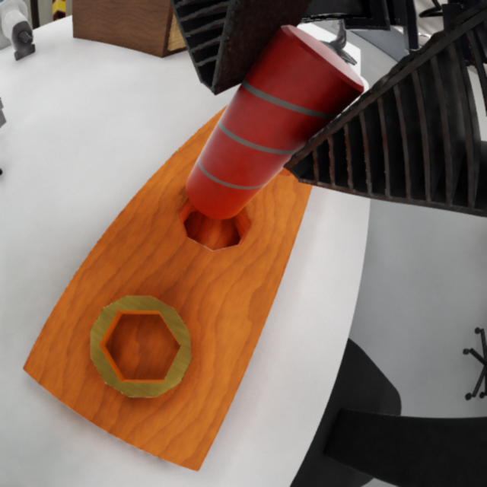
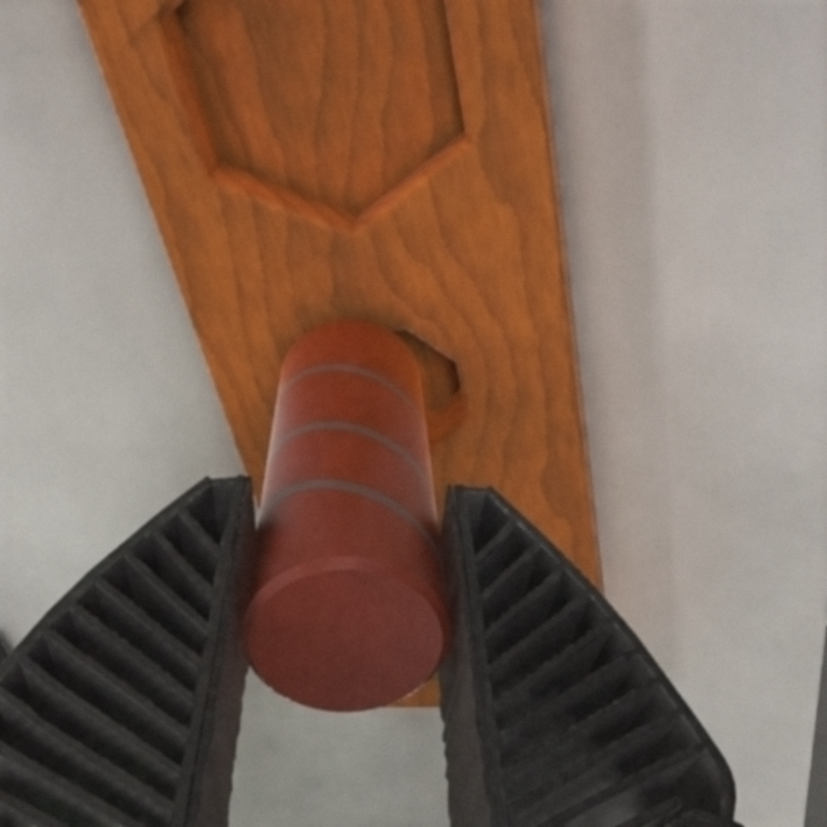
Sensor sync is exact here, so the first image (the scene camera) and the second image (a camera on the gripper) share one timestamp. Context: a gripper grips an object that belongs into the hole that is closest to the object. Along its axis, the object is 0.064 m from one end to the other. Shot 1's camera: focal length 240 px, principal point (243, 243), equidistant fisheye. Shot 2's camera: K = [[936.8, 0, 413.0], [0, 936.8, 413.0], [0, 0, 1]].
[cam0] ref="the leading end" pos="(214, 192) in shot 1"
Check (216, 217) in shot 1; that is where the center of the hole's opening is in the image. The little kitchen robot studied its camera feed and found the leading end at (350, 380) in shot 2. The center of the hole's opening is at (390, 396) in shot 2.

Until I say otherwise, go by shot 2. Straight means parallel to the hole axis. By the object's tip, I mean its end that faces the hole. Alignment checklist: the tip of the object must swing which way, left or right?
right

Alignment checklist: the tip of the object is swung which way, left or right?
left

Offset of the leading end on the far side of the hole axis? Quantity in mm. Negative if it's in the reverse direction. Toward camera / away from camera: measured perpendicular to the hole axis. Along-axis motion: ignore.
-3.7

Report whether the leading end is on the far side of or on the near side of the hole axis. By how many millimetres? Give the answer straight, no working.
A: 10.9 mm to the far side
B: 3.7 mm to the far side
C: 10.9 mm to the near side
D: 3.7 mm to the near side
D

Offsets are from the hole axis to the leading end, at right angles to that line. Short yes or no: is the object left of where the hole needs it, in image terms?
Yes

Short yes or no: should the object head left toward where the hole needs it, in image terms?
No

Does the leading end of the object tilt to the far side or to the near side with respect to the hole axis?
far side

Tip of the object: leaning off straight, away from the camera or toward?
Away
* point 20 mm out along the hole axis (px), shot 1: (228, 184)
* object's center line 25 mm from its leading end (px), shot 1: (245, 151)
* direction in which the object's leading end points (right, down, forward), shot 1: [-0.47, 0.36, 0.81]
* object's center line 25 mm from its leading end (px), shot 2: (349, 458)
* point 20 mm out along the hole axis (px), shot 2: (370, 464)
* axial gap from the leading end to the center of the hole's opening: 4.4 mm
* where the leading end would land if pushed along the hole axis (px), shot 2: (355, 366)
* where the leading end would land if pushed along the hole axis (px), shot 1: (212, 199)
